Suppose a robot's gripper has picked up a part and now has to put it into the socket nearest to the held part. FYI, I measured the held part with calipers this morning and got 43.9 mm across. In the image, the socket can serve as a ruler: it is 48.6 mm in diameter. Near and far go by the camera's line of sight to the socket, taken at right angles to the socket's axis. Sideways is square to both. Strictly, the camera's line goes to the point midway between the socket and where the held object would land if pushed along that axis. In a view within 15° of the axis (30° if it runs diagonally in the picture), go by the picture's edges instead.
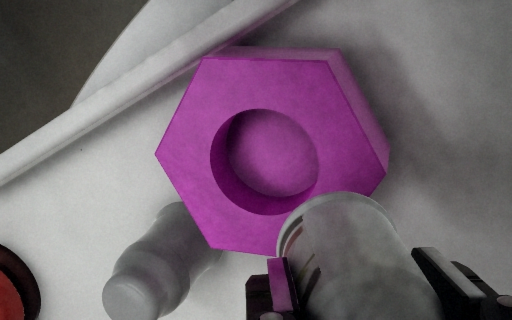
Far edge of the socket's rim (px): [241, 208]
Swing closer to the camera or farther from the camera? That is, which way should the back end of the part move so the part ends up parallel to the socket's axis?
Farther
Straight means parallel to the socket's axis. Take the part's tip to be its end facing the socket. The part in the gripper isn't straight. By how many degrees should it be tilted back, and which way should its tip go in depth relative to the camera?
10°, tip toward the camera
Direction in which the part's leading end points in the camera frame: [-0.04, -0.28, 0.96]
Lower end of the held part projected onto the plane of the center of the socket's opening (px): [347, 208]
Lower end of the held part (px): [336, 247]
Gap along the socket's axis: 34.8 mm
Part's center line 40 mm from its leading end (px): [363, 310]
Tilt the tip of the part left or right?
Right
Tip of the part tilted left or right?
Left
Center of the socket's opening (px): [262, 163]
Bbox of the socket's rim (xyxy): [210, 108, 318, 215]
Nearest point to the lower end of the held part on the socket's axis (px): [237, 194]
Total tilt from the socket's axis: 18 deg
